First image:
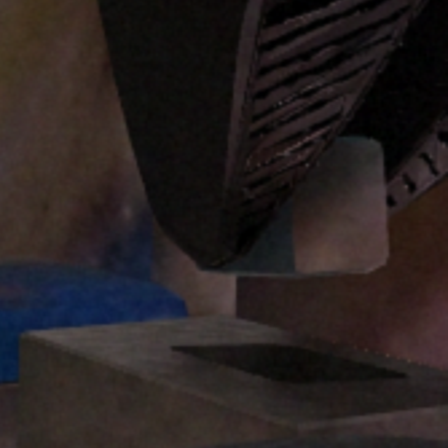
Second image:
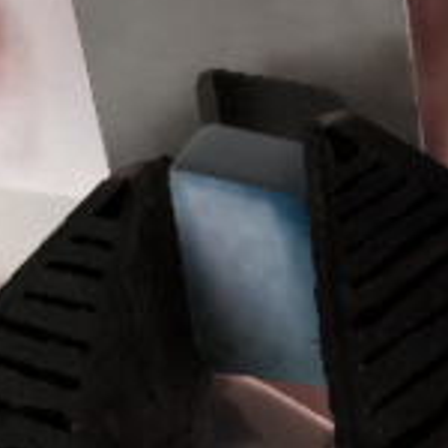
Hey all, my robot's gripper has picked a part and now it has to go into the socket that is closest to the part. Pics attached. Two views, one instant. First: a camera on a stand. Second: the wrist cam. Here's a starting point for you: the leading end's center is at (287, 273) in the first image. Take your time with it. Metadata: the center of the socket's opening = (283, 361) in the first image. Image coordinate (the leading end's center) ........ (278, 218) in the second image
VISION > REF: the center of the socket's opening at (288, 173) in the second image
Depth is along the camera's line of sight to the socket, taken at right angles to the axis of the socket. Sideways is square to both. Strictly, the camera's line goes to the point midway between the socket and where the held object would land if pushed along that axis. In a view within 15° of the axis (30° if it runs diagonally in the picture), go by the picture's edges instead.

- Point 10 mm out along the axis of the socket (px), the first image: (287, 280)
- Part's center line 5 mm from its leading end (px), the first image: (285, 232)
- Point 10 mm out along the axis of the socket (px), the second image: (279, 214)
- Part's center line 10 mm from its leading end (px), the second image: (263, 256)
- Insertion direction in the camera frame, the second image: [0.11, -0.31, 0.94]
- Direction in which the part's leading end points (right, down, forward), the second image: [0.15, -0.20, 0.97]
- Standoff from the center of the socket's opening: 0.0109 m
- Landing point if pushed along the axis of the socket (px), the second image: (288, 173)
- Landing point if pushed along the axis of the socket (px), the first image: (283, 361)
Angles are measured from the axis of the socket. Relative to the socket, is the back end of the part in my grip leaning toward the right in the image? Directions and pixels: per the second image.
No
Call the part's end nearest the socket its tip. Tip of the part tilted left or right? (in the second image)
Right
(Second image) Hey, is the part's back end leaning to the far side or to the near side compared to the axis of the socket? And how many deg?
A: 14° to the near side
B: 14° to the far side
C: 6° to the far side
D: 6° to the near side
D
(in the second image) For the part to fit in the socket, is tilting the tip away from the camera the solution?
No
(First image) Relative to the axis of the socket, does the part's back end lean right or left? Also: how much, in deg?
5° left
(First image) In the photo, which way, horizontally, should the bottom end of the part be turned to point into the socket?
Left
